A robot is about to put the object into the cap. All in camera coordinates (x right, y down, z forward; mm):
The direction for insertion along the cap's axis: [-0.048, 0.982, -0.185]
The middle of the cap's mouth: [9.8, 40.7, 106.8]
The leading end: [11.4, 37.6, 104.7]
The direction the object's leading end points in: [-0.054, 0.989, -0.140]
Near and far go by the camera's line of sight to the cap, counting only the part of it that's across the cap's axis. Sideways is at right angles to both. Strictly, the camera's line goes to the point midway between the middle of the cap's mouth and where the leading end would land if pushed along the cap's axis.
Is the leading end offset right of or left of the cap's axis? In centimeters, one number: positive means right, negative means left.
0.17

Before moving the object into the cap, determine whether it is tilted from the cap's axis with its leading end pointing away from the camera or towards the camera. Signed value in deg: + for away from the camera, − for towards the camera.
3

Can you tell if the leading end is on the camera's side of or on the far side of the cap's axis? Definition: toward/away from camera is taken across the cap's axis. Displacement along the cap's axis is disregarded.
camera's side

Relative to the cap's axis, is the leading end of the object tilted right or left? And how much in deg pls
left, 1°
